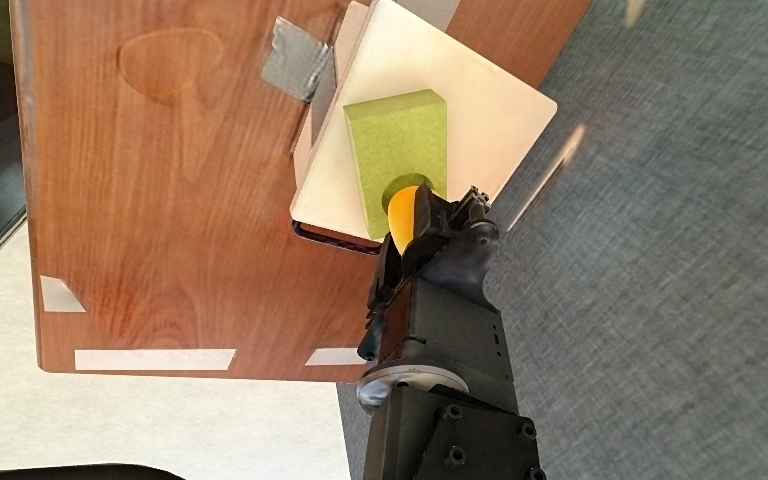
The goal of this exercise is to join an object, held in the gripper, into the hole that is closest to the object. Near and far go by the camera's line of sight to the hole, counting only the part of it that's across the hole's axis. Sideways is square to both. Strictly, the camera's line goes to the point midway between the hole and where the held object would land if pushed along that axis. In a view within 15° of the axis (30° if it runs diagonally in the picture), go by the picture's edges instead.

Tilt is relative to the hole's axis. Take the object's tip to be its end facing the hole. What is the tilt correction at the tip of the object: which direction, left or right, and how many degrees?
Left, 17°
